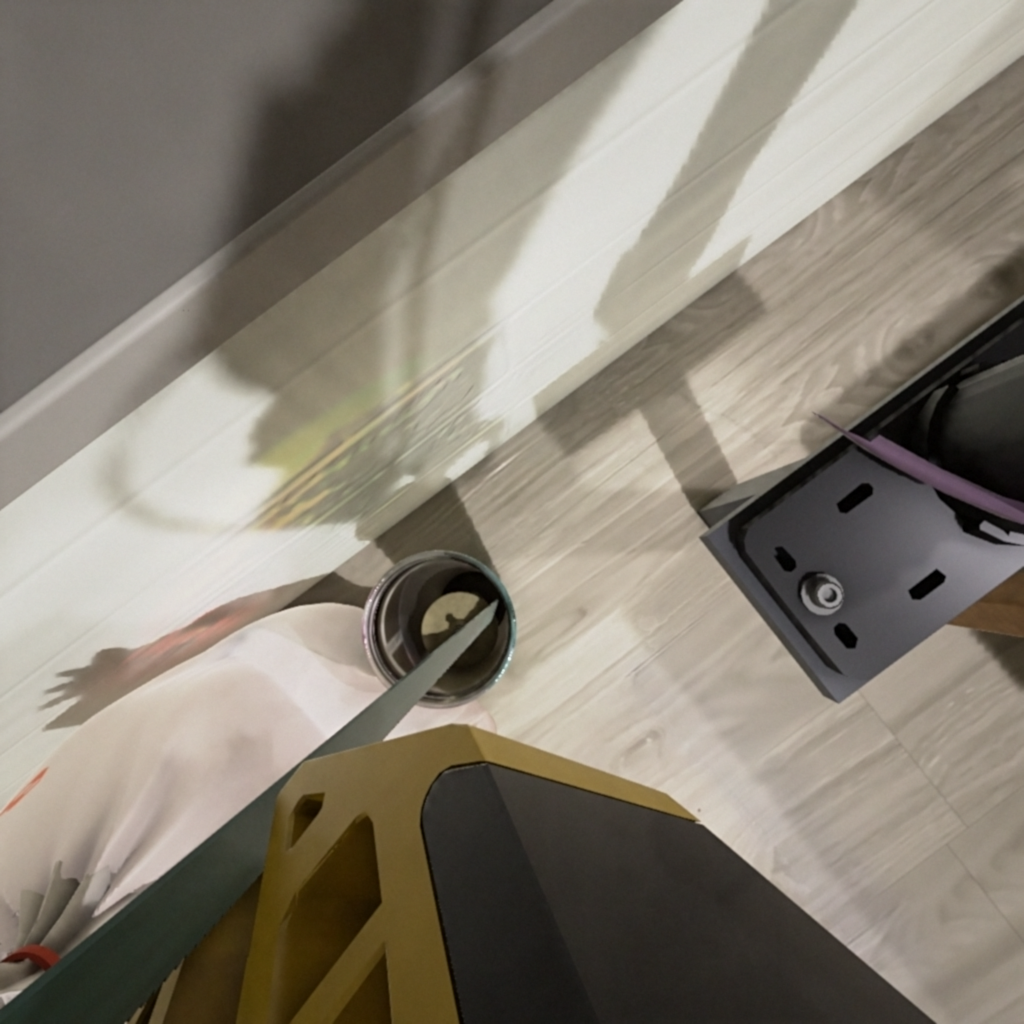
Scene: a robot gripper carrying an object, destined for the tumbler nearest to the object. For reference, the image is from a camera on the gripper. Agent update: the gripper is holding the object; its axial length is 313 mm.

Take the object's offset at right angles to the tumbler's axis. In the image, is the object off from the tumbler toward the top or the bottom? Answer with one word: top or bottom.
top
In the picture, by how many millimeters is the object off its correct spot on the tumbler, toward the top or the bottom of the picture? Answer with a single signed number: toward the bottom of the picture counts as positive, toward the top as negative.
-12.7 mm
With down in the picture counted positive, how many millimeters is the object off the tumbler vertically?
-12.7 mm
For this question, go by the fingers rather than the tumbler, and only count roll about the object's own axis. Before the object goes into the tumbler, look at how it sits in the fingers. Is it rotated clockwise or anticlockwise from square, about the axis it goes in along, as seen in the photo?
It's rotated anticlockwise from square.
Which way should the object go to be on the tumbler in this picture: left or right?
left
